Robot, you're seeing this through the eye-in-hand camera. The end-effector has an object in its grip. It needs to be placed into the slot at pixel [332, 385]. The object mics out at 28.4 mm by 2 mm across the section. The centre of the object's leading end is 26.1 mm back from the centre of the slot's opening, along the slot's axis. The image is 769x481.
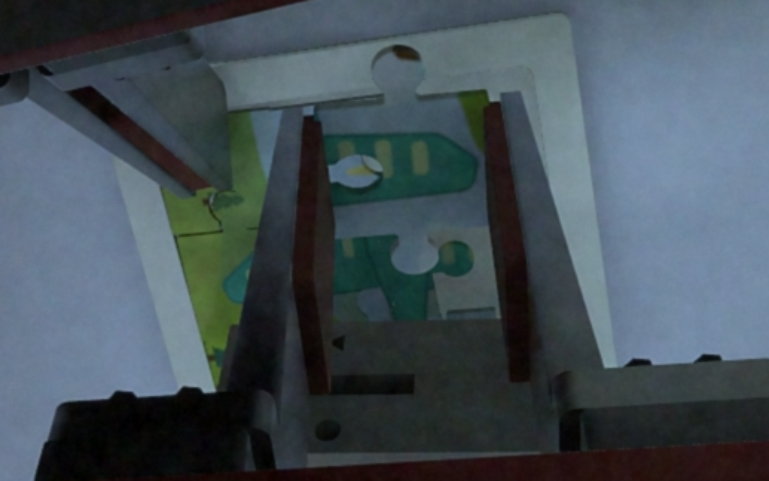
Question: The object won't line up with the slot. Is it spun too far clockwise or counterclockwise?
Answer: It's spun 6° too far counterclockwise.
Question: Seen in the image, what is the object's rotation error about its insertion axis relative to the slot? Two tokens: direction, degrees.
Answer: anticlockwise 6
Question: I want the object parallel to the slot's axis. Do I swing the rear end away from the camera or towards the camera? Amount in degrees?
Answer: 1° away
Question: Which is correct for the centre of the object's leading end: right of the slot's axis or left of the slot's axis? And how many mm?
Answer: 19 mm right
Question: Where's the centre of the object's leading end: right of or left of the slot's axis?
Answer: Right
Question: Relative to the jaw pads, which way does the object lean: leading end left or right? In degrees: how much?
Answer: 0°
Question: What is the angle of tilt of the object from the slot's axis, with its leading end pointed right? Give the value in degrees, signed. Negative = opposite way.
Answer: -1
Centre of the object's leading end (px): (416, 270)
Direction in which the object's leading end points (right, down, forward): [0.10, 0.78, 0.62]
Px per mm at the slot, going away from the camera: 4.0
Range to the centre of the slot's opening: 25.4 cm
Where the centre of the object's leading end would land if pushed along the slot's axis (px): (428, 367)
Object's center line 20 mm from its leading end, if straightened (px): (405, 186)
